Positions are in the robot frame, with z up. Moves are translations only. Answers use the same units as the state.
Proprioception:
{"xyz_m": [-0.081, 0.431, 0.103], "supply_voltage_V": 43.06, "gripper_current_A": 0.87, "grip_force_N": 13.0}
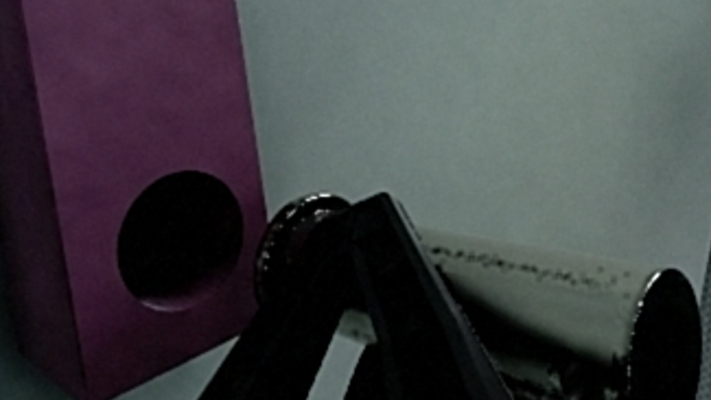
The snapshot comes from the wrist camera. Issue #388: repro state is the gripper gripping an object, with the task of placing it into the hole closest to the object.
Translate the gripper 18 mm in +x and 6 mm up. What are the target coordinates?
[-0.063, 0.431, 0.109]
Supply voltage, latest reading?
43.06 V
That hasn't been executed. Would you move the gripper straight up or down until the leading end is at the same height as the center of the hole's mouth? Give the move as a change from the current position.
[0.000, 0.000, -0.023]
